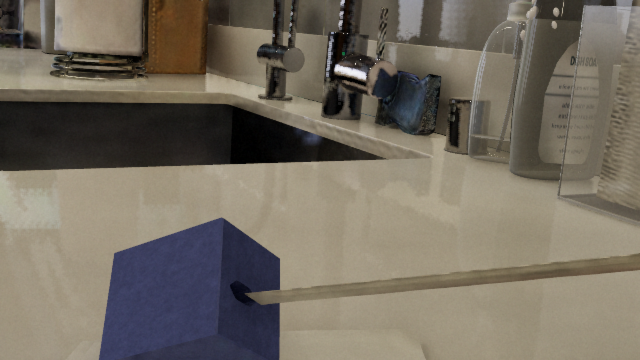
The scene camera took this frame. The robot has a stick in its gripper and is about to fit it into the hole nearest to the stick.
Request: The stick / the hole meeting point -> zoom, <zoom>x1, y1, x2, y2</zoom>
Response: <zoom>210, 200, 370, 360</zoom>
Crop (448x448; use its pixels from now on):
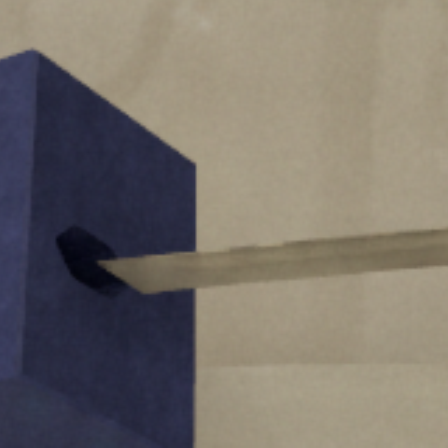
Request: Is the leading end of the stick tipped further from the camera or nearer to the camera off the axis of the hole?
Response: further
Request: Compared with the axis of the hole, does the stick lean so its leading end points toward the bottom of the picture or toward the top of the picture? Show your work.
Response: Leading end at (120, 277)
20 mm back along its center line: (296, 261)
If it were straight, that would be at (294, 230)
The difference has a component of 29.8 px toward the bottom of the picture
At about 10.58 px/mm, that's 29.8 / 10.58 = 2.8 mm
Its tail end leans asin(2.8 / 20) = 8° that way, so its leading end points toward the top of the picture
Answer: up
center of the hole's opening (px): (93, 262)
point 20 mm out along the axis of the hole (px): (264, 214)
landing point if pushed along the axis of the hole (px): (101, 283)
